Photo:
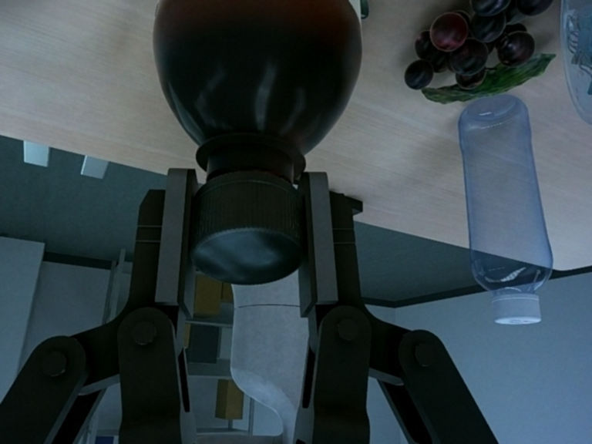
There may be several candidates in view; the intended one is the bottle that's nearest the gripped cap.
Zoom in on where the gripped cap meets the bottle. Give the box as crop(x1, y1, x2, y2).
crop(160, 110, 410, 360)
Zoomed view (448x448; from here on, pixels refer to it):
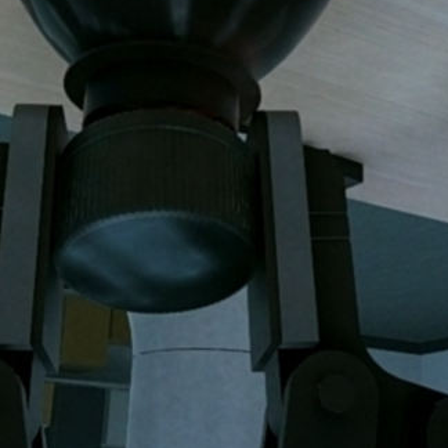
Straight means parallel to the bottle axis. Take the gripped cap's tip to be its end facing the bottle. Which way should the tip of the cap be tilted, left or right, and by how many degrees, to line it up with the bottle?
Right, 3 degrees
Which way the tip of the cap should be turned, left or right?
It should be turned to the right.
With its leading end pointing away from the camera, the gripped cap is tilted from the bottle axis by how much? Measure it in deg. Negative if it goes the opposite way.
16
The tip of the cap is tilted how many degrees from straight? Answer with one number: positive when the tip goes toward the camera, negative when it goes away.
-16°
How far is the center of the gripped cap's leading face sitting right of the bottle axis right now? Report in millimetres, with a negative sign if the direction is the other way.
0.1
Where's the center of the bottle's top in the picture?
(163, 96)
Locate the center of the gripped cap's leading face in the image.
(158, 173)
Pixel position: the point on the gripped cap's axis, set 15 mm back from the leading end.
(158, 255)
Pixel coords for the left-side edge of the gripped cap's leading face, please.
(58, 170)
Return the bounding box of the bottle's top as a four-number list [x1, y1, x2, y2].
[62, 45, 261, 136]
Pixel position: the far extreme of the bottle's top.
(160, 136)
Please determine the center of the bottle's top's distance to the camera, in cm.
13.5 cm
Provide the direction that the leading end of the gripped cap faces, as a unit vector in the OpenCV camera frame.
[-0.06, -0.82, 0.58]
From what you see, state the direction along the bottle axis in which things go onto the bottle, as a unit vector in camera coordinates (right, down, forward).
[0.03, -0.94, 0.34]
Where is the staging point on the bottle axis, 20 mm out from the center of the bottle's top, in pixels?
(155, 212)
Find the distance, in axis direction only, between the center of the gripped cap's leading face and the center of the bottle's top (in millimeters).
13.5 mm
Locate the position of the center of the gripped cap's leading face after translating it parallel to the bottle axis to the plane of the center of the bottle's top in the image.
(163, 96)
